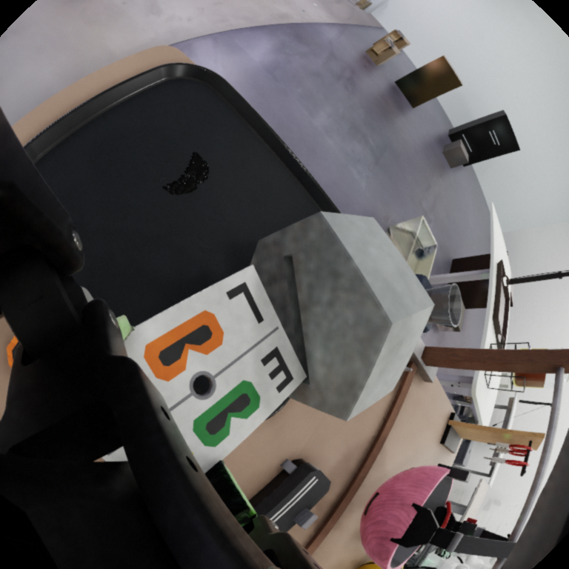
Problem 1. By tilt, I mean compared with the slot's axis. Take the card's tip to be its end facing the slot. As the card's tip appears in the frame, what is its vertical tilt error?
Tip tilted up
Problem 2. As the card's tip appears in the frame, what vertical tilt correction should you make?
Tip tilted down
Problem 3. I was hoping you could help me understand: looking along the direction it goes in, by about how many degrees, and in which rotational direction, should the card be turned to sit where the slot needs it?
3° clockwise
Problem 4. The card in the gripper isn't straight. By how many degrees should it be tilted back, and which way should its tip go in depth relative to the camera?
8°, tip toward the camera
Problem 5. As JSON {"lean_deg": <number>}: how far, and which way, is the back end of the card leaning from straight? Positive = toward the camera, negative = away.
{"lean_deg": 8}
